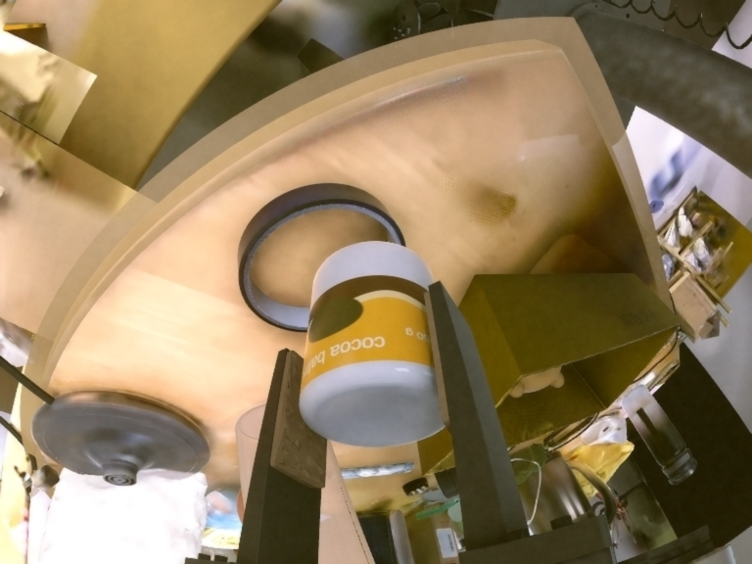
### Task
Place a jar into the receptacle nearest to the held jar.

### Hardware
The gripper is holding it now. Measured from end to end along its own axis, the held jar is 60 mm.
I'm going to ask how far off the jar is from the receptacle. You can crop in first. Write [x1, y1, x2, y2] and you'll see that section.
[90, 104, 550, 564]
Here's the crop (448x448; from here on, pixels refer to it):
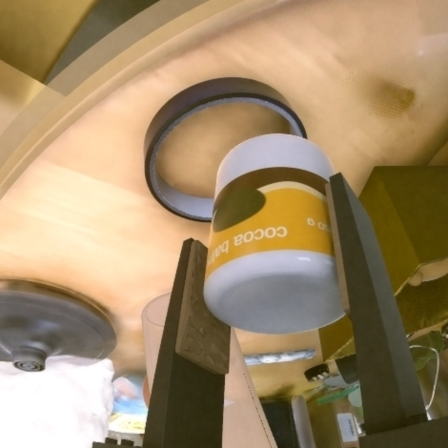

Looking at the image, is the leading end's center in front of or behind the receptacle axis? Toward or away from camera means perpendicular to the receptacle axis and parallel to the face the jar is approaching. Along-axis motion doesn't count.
in front

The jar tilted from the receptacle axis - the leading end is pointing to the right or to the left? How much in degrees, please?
14.8° right

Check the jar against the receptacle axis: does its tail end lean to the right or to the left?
left

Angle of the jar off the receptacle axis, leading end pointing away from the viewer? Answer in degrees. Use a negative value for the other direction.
+4.2

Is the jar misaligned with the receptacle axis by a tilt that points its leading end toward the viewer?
no

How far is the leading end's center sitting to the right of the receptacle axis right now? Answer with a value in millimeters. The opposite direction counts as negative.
+17.4
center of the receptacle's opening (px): (229, 167)
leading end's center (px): (276, 179)
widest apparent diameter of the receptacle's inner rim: 148 px
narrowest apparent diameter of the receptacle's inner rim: 111 px
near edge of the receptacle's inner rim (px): (204, 108)
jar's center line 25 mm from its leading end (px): (278, 225)
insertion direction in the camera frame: [-0.31, -0.66, 0.69]
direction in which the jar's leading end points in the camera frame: [-0.04, -0.68, 0.73]
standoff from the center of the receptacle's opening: 21.4 mm
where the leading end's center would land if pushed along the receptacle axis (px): (262, 148)
